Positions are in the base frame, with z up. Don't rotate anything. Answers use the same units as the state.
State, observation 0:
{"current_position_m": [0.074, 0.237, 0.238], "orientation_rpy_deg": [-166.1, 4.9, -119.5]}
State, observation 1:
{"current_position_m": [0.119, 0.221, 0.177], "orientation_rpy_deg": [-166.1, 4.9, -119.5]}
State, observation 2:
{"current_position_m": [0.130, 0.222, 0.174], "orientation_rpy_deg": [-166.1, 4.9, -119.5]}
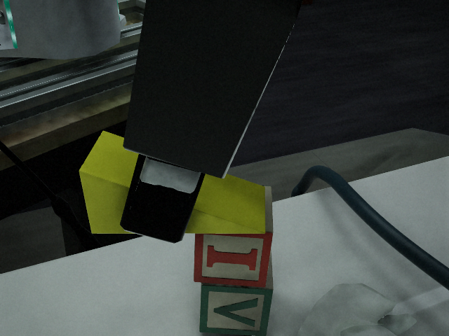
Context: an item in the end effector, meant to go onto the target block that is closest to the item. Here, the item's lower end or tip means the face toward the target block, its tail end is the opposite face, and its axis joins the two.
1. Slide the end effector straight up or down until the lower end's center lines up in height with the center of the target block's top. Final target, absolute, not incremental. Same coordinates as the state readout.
[0.130, 0.222, 0.167]
